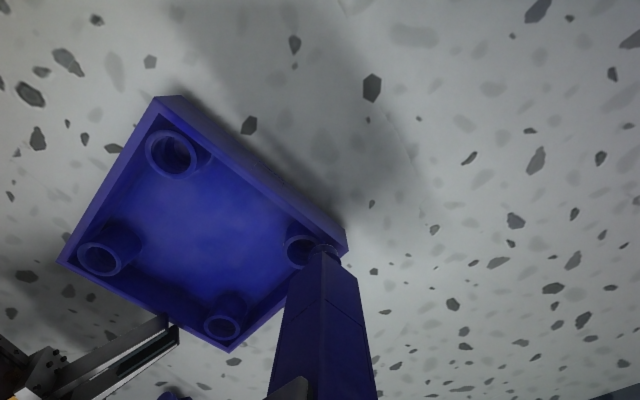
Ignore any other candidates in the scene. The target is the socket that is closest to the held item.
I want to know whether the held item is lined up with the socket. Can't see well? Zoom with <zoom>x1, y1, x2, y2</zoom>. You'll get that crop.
<zoom>260, 190, 450, 380</zoom>
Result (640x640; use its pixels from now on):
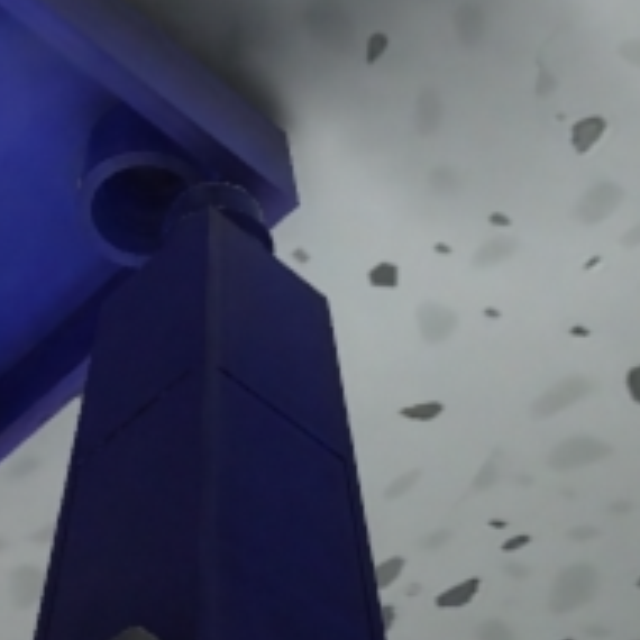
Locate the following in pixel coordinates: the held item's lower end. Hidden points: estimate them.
[215, 221]
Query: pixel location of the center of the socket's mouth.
[145, 211]
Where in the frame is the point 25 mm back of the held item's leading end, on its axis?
[214, 298]
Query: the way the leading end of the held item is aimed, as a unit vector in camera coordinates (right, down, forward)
[0.02, -0.37, 0.93]
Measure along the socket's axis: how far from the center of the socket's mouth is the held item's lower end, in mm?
12 mm
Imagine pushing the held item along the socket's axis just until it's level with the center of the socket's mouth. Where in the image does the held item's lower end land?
[214, 189]
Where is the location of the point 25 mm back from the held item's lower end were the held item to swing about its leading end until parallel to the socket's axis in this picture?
[217, 303]
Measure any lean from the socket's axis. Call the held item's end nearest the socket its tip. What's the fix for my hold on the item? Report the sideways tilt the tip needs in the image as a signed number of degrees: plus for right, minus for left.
-1.7°
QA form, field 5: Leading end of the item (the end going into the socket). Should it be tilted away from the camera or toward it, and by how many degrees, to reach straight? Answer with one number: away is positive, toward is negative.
-2.5°
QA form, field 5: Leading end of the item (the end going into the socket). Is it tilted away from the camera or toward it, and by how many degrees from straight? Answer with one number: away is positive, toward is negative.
2.5°
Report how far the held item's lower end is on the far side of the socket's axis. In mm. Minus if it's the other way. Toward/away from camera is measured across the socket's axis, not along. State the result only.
-7
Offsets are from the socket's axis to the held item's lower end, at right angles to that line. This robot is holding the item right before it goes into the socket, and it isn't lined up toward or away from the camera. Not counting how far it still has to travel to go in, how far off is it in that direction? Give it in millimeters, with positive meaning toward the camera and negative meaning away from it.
+7 mm
